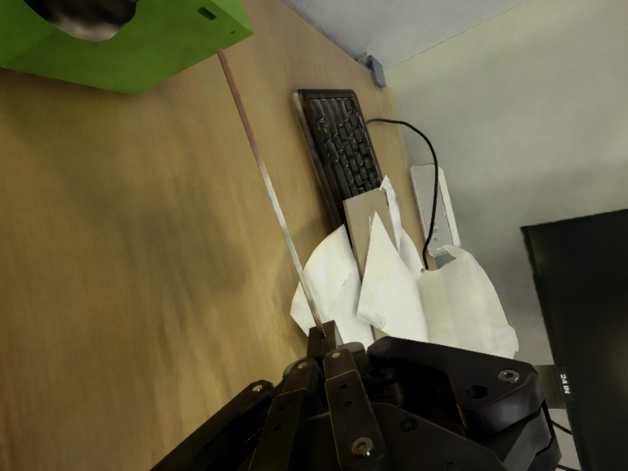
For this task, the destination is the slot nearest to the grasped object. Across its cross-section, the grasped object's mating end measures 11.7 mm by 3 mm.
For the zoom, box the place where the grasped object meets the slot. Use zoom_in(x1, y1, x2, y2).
zoom_in(110, 0, 310, 200)
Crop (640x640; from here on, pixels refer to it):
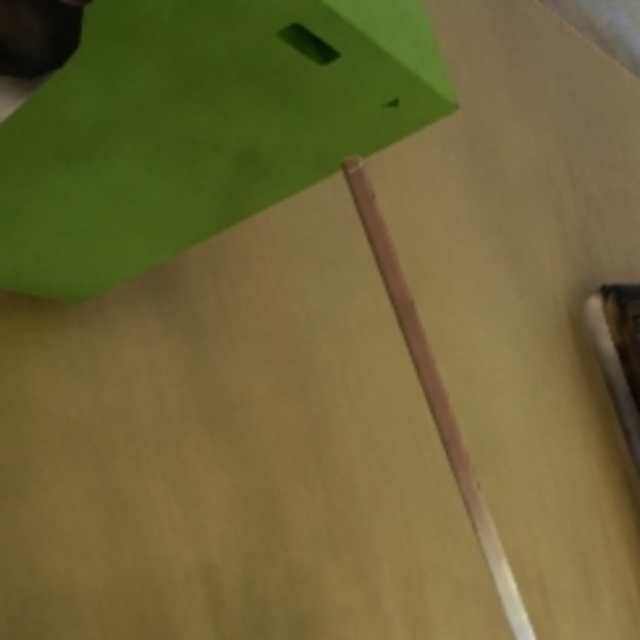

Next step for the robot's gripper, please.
Turn the grasped object 22 deg anticlockwise, as seen from its tail end. Move the grasped object 3 mm nearer to the camera. Then guide it straight in.

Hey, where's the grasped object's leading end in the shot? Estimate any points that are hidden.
(352, 167)

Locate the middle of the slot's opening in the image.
(309, 45)

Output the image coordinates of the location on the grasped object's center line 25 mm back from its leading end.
(417, 344)

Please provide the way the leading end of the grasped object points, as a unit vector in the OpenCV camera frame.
[-0.33, -0.93, -0.15]

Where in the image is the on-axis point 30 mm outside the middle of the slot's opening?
(390, 267)

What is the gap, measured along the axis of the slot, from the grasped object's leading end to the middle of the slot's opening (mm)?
15

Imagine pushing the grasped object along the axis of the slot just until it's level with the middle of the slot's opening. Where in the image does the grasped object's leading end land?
(313, 57)

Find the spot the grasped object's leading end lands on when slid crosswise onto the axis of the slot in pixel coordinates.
(350, 156)
